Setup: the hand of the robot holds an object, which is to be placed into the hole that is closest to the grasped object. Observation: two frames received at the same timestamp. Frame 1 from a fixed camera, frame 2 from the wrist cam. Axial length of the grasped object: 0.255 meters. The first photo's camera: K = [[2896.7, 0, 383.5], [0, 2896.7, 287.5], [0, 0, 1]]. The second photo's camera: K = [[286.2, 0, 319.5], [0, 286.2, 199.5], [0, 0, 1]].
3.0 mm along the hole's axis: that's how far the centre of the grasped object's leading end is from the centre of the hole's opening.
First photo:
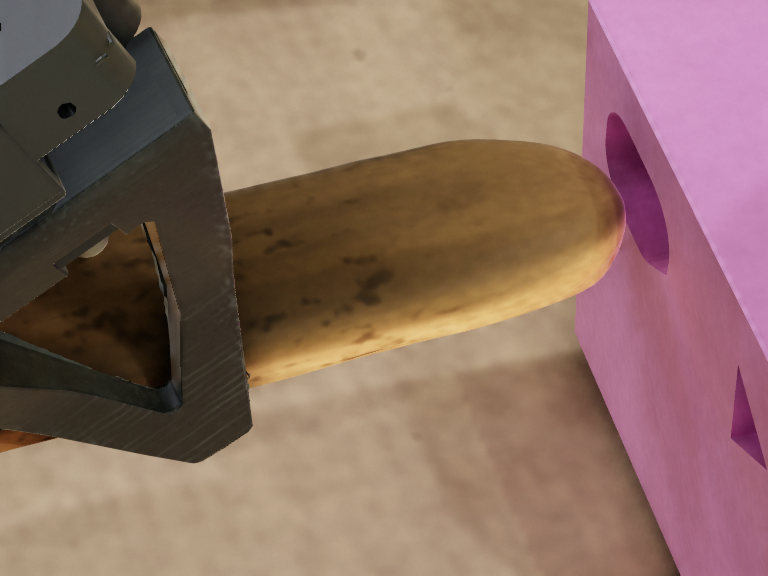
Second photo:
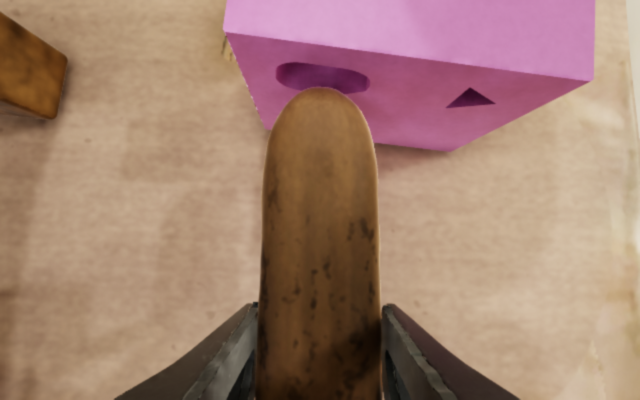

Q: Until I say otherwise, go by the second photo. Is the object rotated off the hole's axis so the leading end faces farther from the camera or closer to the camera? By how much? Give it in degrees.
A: farther, 2°
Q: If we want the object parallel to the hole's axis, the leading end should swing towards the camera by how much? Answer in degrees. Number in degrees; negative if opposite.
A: 2
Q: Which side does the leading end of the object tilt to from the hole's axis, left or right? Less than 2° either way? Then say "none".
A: left
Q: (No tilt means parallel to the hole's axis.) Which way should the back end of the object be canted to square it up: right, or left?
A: It should be canted left.
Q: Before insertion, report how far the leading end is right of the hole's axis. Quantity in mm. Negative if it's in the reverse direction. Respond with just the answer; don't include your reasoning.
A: 0
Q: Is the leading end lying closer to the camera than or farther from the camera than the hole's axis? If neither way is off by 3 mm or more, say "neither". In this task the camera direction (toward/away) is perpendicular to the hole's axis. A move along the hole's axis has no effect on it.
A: neither
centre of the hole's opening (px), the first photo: x=636, y=197
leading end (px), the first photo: x=619, y=201
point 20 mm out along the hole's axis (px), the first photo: x=520, y=220
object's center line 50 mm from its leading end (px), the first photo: x=333, y=272
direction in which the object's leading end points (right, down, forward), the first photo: [0.94, -0.24, 0.26]
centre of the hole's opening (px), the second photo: x=322, y=81
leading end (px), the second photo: x=321, y=89
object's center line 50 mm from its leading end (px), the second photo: x=319, y=235
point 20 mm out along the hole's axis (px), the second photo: x=316, y=137
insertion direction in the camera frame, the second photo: [0.11, -0.99, 0.09]
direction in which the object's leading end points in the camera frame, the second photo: [0.01, -0.99, 0.12]
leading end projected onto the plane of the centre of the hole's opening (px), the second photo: x=322, y=81
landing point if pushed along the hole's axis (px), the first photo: x=636, y=197
